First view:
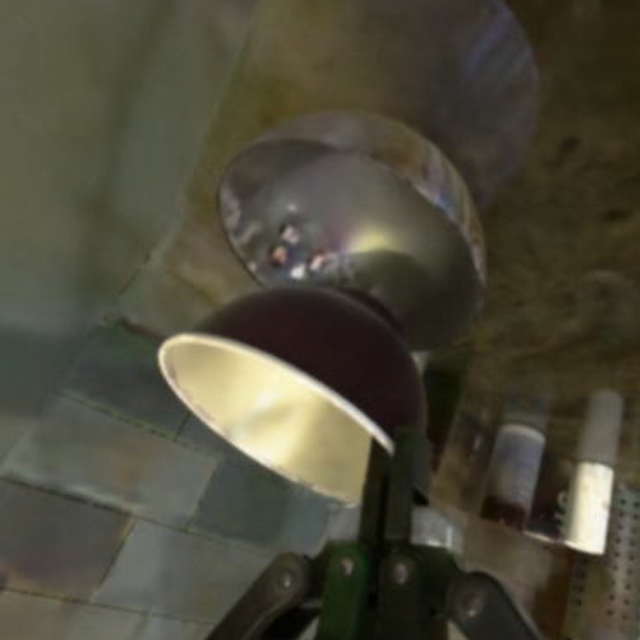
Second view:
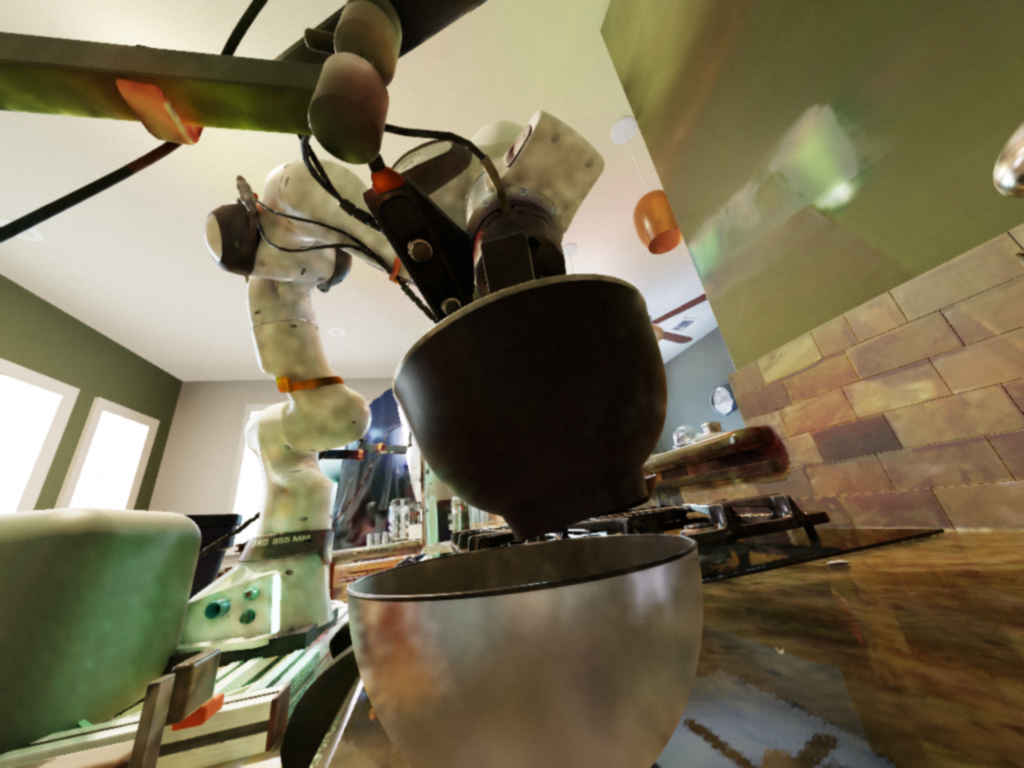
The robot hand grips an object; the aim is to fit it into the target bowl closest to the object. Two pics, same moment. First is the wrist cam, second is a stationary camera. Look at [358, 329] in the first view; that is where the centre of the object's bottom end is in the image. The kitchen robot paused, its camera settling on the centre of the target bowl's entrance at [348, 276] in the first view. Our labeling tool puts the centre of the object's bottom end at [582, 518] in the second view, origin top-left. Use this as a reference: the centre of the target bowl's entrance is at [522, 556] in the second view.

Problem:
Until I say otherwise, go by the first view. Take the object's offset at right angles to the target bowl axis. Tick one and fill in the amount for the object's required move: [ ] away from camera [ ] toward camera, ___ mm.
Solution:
Toward camera, 20.7 mm

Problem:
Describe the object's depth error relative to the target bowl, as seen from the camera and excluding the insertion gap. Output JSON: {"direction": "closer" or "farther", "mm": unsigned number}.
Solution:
{"direction": "farther", "mm": 20.7}

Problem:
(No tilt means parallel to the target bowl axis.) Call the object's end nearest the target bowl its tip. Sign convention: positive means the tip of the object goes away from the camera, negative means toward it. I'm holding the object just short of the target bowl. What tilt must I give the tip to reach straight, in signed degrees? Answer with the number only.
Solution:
-8

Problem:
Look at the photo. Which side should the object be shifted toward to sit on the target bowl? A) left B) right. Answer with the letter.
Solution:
A

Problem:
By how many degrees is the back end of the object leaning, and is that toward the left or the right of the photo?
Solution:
8°, toward the left.

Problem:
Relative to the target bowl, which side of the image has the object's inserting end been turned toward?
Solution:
Right
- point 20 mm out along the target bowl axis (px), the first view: [331, 311]
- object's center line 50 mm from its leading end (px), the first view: [306, 407]
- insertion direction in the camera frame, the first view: [0.32, -0.88, 0.35]
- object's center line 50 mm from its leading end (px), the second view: [536, 399]
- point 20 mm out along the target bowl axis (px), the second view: [516, 501]
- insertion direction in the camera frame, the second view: [0.12, 0.92, -0.37]
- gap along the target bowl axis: 10.9 mm
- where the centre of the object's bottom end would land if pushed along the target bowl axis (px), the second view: [587, 550]
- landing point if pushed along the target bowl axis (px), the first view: [365, 311]

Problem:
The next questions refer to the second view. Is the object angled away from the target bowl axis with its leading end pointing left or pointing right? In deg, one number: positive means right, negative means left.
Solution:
12

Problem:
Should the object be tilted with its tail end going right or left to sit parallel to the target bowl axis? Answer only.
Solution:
right
